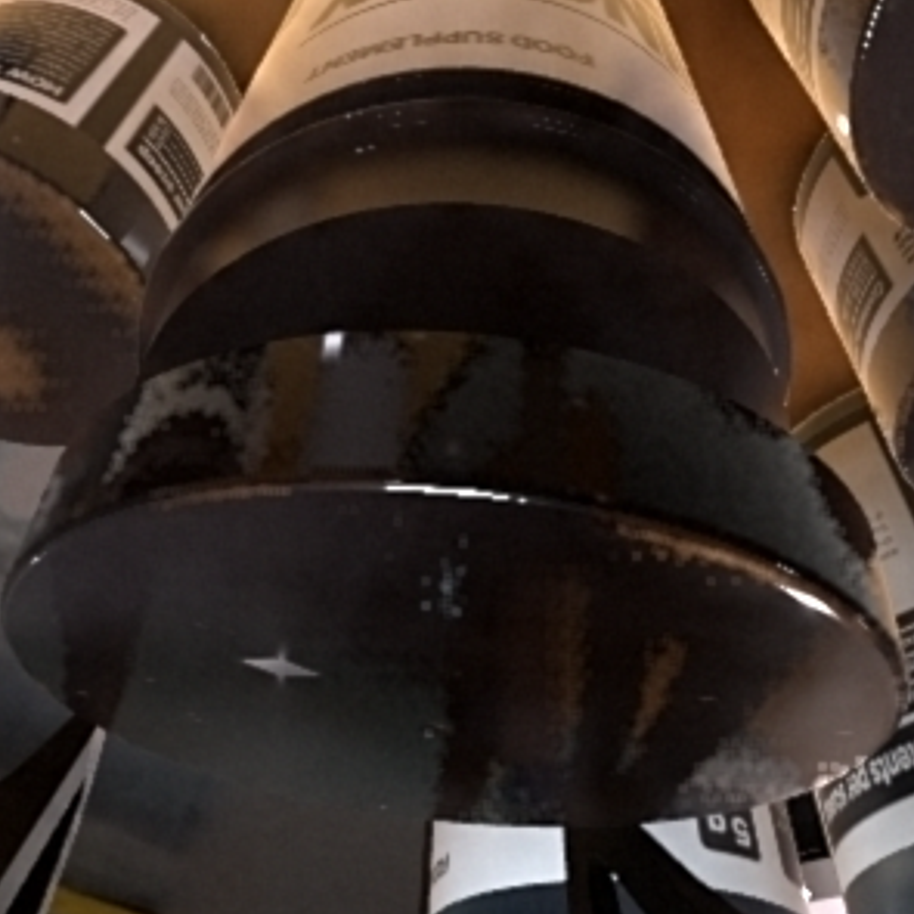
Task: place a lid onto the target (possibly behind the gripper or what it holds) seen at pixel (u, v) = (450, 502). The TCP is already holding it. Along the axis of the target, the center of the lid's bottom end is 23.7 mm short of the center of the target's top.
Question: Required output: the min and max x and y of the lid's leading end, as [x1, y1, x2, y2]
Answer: [50, 329, 876, 738]

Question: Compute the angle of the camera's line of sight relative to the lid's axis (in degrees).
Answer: 64°

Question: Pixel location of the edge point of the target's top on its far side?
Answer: (441, 665)

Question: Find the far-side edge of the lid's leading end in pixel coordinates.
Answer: (439, 734)

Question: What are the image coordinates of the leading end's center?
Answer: (445, 611)

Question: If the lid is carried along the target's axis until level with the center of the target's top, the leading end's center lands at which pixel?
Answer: (450, 503)

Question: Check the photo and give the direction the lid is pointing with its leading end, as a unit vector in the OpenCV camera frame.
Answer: [0.10, -0.83, 0.55]

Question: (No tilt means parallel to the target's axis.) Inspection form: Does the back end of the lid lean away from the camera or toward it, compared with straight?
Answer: The back end leans 8° away from the camera.

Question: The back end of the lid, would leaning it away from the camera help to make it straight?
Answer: No

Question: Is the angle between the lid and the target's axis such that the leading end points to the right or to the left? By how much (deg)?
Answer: right, 2°

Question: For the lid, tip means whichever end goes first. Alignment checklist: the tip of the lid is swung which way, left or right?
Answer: right
